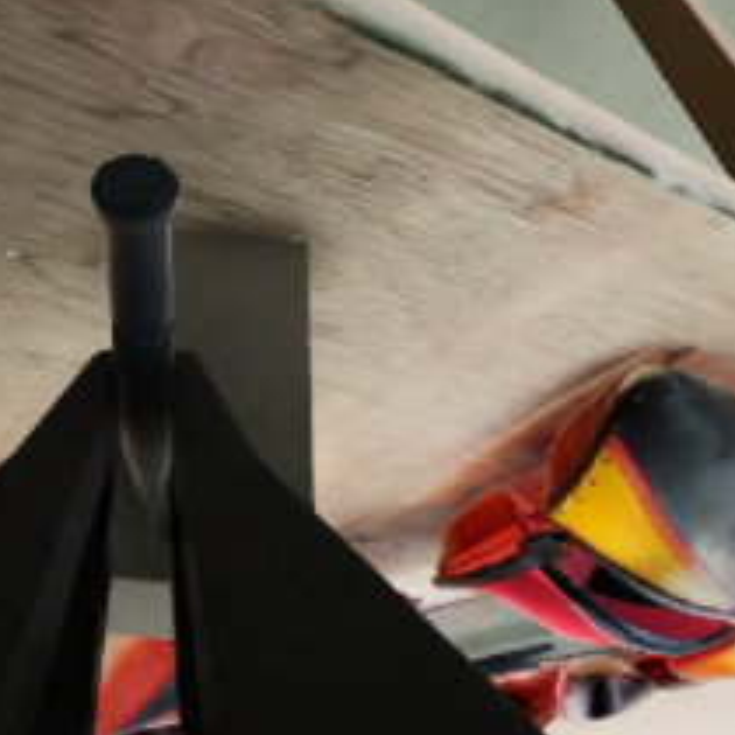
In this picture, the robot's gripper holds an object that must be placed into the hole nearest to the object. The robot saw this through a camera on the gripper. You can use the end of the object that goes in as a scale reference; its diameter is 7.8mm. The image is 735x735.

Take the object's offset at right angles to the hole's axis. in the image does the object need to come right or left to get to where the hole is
right

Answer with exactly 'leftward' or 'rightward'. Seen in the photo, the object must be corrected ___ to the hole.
rightward

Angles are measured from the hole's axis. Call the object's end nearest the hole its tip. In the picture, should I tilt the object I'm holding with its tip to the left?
Yes

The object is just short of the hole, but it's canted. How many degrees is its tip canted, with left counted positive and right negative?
-2°

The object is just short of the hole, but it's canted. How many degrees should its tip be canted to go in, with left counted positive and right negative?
+2°
